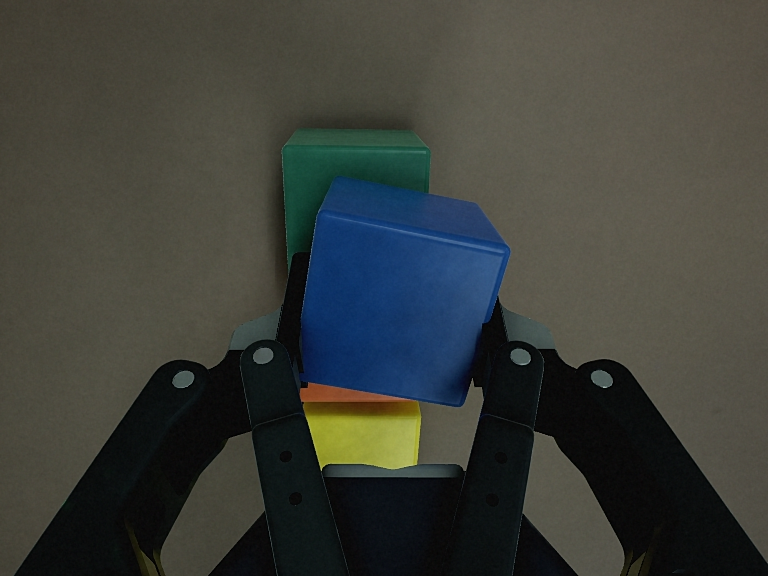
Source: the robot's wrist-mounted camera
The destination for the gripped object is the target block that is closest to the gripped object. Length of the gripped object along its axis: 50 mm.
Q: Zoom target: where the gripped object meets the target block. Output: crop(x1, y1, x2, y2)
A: crop(210, 110, 600, 500)
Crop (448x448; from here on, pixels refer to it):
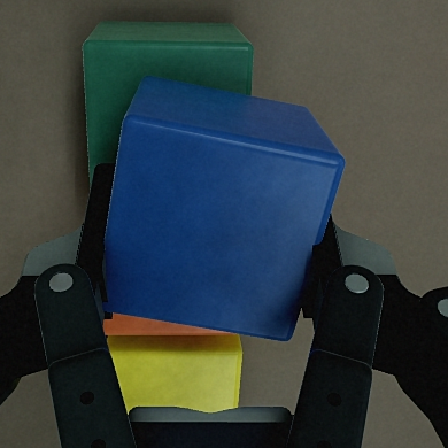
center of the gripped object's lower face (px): [210, 169]
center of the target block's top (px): [168, 126]
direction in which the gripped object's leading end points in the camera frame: [0.00, -0.38, 0.92]
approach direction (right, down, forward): [-0.06, -0.40, 0.91]
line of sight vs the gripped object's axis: 19°
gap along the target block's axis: 4.0 mm
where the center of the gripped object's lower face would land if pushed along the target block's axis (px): [209, 164]
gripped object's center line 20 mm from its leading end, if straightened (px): [215, 194]

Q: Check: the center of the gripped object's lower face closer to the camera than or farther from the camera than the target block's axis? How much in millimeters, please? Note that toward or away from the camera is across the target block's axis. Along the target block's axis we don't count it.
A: 14.1 mm farther

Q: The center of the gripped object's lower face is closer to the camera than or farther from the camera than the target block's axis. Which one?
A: farther

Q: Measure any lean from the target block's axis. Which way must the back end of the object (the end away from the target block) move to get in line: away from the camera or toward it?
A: Away from the camera

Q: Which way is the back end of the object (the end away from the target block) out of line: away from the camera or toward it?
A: Toward it

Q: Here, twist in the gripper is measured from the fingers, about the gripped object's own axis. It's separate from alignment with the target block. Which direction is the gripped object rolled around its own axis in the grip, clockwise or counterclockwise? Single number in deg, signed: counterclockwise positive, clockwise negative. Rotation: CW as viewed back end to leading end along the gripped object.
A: -11

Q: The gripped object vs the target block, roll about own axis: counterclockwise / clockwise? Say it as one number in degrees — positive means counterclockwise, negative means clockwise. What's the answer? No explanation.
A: -10

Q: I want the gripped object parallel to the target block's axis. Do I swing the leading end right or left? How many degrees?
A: 3° left

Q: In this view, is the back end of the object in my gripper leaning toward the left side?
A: Yes

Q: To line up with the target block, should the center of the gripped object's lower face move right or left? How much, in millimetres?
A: 10.6 mm left
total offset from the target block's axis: 17.6 mm
